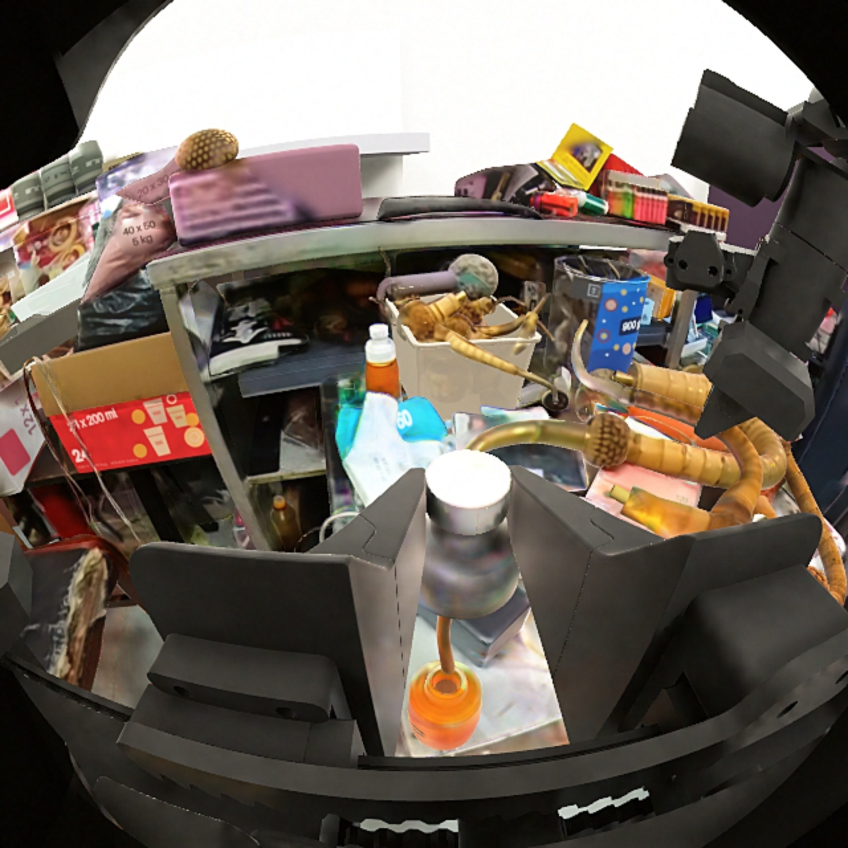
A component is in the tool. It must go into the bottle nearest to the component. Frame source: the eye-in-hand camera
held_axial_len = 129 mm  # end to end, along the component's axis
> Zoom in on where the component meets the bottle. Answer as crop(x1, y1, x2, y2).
crop(400, 620, 540, 760)
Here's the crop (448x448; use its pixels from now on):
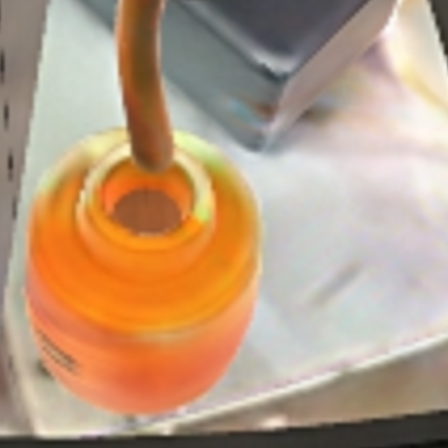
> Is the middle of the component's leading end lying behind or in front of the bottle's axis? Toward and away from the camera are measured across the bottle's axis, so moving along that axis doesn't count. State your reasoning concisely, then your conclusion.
Bottom at [152, 155], bottle at [148, 193]
Gap along the axis ≈ 12.6 mm
Pushed straight in, it lands at [150, 181]
Its miss has a component of 12.3 px away from the viewer
Scale that way ≈ 5.54 px/mm
Offset = 12.3 / 5.54 = 2.2 mm
So: behind
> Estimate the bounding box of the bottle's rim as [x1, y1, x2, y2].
[103, 153, 193, 234]
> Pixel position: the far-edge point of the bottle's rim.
[151, 153]
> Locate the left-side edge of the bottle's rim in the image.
[102, 190]
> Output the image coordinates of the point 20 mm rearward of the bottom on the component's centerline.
[157, 105]
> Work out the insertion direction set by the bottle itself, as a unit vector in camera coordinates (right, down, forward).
[0.02, 0.81, 0.58]
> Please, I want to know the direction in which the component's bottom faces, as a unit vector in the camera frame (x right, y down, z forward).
[0.01, 0.83, 0.56]
